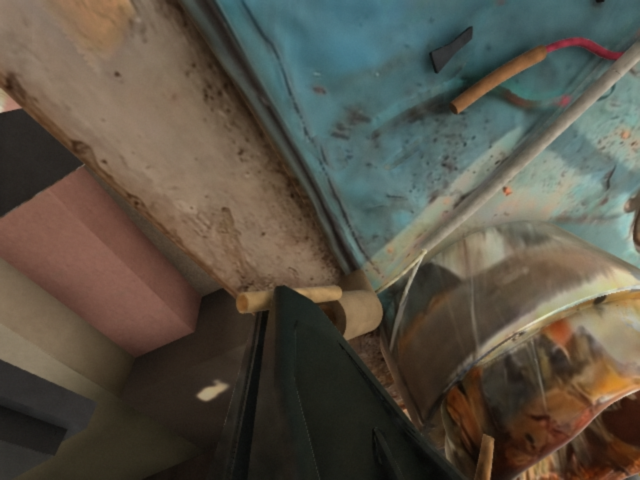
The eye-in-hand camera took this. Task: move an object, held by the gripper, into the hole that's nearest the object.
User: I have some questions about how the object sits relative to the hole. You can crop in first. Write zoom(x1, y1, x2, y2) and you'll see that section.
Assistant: zoom(270, 230, 390, 350)
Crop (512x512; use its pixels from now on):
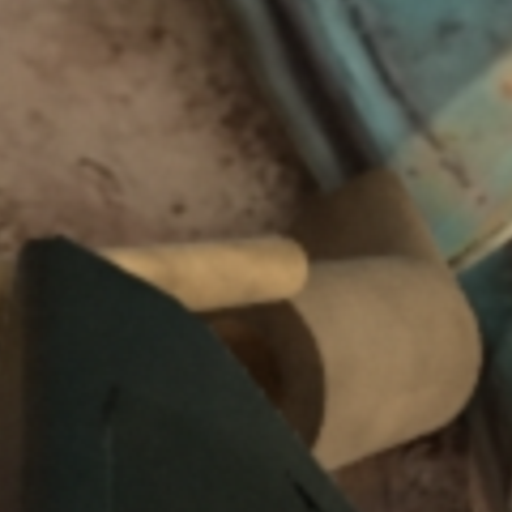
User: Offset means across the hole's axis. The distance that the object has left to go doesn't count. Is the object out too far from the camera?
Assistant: No
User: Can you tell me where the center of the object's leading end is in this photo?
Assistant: [282, 267]
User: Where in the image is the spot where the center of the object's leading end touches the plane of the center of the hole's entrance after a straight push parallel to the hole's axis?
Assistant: [293, 266]
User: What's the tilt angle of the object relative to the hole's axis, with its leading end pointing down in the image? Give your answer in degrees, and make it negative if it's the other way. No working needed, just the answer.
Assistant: 0
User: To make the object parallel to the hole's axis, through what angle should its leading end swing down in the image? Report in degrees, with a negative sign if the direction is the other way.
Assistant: 0
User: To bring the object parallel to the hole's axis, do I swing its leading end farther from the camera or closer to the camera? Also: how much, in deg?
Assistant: 5° farther
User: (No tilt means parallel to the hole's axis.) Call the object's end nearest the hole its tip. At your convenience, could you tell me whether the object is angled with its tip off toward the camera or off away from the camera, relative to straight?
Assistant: Toward
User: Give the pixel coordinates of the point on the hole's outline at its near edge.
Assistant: [282, 375]
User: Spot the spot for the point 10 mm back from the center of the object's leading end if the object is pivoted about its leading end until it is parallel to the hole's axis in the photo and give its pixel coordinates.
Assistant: [208, 274]
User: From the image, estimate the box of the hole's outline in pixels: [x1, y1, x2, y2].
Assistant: [180, 320, 283, 445]
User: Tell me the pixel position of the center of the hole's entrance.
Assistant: [230, 382]
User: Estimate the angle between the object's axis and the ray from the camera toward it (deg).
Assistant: 36
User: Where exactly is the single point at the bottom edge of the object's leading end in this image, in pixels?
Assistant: [287, 298]
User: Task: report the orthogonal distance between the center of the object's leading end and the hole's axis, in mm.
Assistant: 10.7
